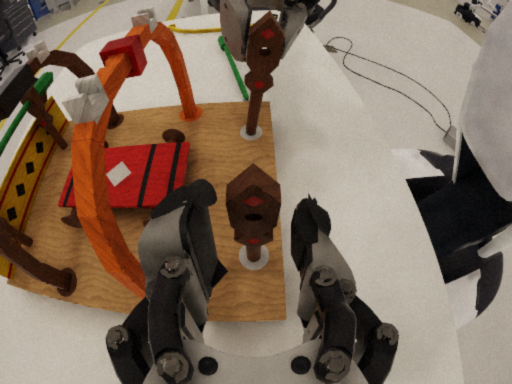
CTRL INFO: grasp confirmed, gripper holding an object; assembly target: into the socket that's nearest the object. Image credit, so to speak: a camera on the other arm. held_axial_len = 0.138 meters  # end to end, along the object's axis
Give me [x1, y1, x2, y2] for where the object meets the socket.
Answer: [210, 80, 310, 180]
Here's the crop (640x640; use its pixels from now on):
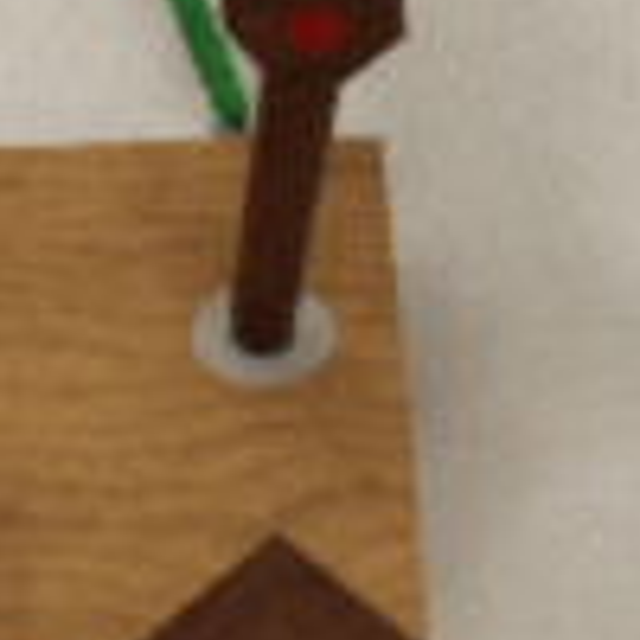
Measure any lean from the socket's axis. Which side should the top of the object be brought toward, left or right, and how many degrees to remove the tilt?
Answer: Left, 5.6°
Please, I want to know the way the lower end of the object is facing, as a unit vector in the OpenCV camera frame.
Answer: [-0.11, 0.35, 0.93]
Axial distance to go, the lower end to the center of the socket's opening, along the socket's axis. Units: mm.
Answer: 2 mm
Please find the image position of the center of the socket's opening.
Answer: (263,332)
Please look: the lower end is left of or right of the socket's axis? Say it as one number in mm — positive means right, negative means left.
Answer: 0
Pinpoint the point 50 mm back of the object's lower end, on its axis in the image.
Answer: (293,125)
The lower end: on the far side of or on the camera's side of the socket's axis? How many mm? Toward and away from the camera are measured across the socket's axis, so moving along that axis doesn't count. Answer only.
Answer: 0 mm
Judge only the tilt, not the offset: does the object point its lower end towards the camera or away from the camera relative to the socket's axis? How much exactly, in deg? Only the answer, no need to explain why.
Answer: away, 9.6 degrees
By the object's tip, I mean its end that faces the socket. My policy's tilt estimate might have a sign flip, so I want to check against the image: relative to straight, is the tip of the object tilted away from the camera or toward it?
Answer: The tip is tilted away from the camera.
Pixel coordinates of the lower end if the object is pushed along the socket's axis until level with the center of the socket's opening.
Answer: (261,333)
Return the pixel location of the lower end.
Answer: (261,325)
